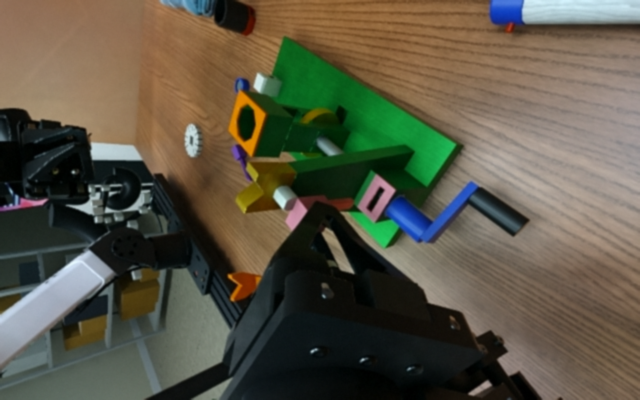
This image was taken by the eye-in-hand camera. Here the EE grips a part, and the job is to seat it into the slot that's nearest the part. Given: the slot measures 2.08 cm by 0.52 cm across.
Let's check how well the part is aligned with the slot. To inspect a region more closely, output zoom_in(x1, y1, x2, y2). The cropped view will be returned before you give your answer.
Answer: zoom_in(260, 110, 410, 260)
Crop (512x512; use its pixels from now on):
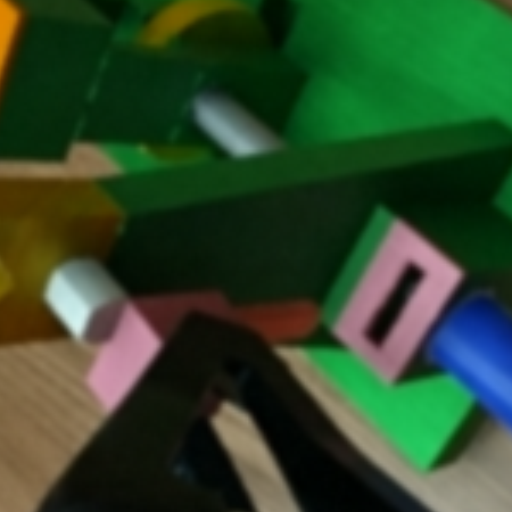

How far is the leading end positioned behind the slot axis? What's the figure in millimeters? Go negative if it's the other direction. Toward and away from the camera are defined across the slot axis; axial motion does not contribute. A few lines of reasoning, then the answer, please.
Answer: Leading end at (299,342), slot at (393,303)
Gap along the axis ≈ 30.0 mm
Pushed straight in, it lands at (387,329)
Its miss has a component of 9.4 px away from the viewer
Scale that way ≈ 3.71 px/mm
Offset = 9.4 / 3.71 = 2.5 mm
So: 2.5

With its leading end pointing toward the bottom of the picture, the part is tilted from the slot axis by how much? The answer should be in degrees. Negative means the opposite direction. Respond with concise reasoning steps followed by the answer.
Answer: Leading end at (299,342)
30 mm back along its center line: (189,358)
If it were straight, that would be at (192,358)
The difference has a component of 0.6 px toward the top of the picture
At about 5.49 px/mm, that's 0.6 / 5.49 = 0.1 mm
Its rear end leans asin(0.1 / 30) = 0° that way
So: 0

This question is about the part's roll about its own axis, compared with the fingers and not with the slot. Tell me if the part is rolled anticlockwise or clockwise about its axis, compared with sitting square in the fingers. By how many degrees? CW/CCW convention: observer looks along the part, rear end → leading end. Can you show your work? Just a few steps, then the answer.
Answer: Across its leading end, its midline runs from (294,336) to (305,348)
Square in the fingers, that would run from (294,336) to (305,349)
So it's rolled about 2° anticlockwise
So: Anticlockwise, 2°

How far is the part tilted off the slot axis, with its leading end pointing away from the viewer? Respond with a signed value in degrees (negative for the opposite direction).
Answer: -1

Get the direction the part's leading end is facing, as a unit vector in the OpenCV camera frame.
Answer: [0.73, -0.07, 0.68]
